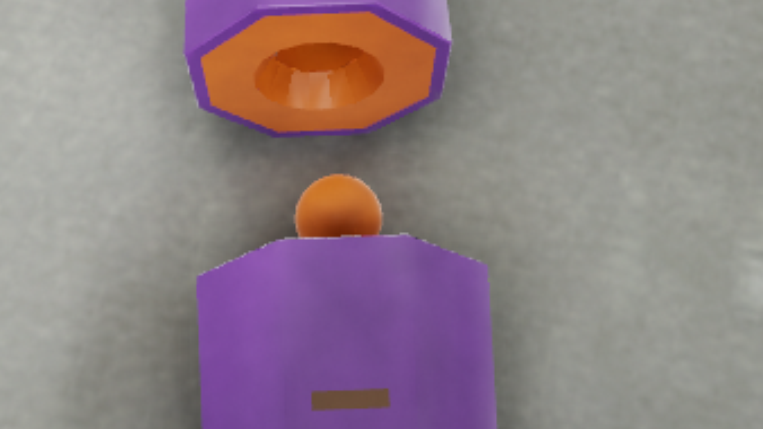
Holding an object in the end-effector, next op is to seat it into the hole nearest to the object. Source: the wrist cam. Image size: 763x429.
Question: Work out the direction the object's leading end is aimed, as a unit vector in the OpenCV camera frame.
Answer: [-0.04, -0.94, 0.34]

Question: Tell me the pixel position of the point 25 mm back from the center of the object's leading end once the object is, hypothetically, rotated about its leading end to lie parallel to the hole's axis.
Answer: (346, 369)

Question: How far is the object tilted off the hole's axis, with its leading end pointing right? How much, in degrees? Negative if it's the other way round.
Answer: 0

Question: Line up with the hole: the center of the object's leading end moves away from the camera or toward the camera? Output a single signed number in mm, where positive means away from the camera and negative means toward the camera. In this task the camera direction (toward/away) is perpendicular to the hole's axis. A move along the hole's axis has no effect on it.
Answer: 0.7

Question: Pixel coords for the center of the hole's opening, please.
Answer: (319, 77)

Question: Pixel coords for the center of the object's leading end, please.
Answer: (336, 179)

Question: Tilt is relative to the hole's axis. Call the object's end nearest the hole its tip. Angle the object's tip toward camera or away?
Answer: toward

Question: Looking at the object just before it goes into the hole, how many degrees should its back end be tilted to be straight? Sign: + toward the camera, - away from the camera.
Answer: -2°

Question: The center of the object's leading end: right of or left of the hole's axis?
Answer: right

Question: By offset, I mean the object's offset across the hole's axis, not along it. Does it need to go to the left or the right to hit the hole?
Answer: left

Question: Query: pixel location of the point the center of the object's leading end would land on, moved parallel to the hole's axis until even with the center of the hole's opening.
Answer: (331, 73)

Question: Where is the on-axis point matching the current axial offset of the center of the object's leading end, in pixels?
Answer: (324, 182)
